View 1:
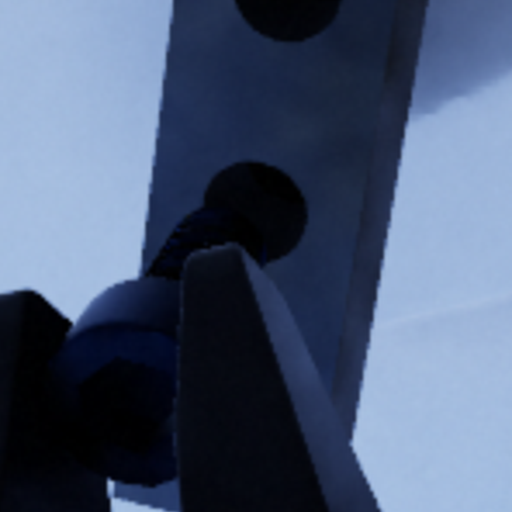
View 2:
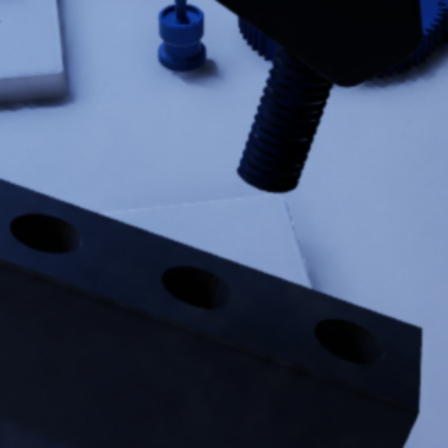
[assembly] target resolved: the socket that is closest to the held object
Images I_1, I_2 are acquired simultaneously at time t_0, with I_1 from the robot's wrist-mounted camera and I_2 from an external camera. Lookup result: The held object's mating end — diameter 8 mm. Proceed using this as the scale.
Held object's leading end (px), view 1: (218, 249)
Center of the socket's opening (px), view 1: (254, 212)
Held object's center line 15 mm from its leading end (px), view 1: (176, 325)
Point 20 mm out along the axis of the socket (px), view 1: (197, 294)
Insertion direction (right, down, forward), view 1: [0.24, -0.28, 0.93]
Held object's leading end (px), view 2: (267, 177)
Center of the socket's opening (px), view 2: (197, 286)
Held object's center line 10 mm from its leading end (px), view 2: (290, 109)
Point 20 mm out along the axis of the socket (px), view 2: (239, 159)
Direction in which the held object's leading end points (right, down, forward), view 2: [-0.28, 0.85, 0.45]
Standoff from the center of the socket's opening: 19.4 mm
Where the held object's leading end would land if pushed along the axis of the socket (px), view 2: (224, 301)
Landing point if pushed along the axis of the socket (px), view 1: (272, 174)
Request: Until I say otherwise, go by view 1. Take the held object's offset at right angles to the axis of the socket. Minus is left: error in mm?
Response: 1.7 mm
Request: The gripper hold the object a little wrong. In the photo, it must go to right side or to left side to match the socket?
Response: Left side
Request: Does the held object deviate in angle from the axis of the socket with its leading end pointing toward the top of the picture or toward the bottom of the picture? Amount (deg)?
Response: 1 degree up
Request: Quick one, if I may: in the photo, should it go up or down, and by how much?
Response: Down, 3.9 mm
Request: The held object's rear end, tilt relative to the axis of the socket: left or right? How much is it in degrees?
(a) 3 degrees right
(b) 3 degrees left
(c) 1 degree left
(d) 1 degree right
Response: a
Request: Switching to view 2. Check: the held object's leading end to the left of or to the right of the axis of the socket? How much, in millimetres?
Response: 4.1 mm right
